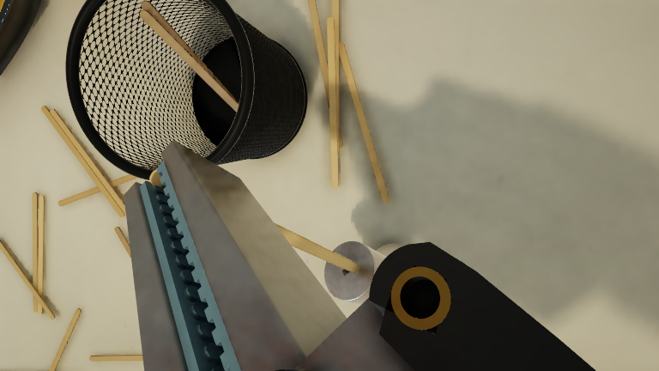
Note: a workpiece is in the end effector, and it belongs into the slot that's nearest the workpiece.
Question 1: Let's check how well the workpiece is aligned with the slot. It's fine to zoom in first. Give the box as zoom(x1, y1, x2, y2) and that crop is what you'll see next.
zoom(300, 210, 400, 310)
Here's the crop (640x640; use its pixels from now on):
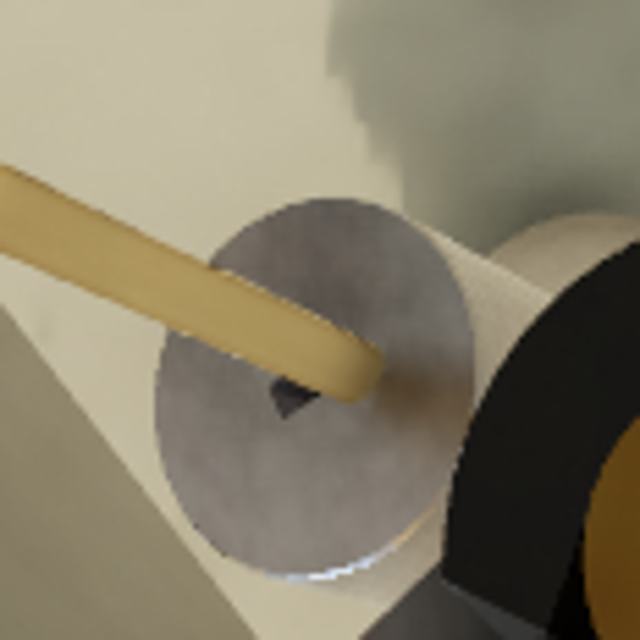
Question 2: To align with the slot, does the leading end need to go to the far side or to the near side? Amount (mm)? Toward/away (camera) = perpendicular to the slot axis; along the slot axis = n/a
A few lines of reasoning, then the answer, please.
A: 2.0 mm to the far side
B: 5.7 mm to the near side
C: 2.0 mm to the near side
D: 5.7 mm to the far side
Leading end at (371, 379), slot at (308, 380)
Gap along the axis ≈ 0.9 mm
Pushed straight in, it lands at (377, 381)
Its miss has a component of 64.5 px to the near side
Scale that way ≈ 11.22 px/mm
Offset = 64.5 / 11.22 = 5.7 mm
Answer: D
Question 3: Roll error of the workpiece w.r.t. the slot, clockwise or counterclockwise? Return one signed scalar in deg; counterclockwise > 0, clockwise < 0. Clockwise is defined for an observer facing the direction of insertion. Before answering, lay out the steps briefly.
Across its leading end, its midline runs from (354, 405) to (388, 353)
Matched to the slot, that would run from (347, 395) to (395, 363)
So it's rolled about 25° counterclockwise
Answer: +25
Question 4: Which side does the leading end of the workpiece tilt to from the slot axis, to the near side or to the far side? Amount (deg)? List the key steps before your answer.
If it were straight, the workpiece would be seen about 32° from end-on
It's seen about 30° from end-on
Its rear end leans 32 - 30 = 2° to the near side, so its leading end points to the far side
Answer: far side, 2 degrees
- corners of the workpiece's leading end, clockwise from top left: (382, 349), (393, 358), (360, 409), (349, 400)
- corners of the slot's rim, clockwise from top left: (267, 386), (334, 340), (350, 374), (282, 421)
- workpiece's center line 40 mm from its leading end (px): (75, 242)
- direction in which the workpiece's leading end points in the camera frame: [0.52, 0.39, 0.76]
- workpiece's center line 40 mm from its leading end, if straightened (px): (52, 243)
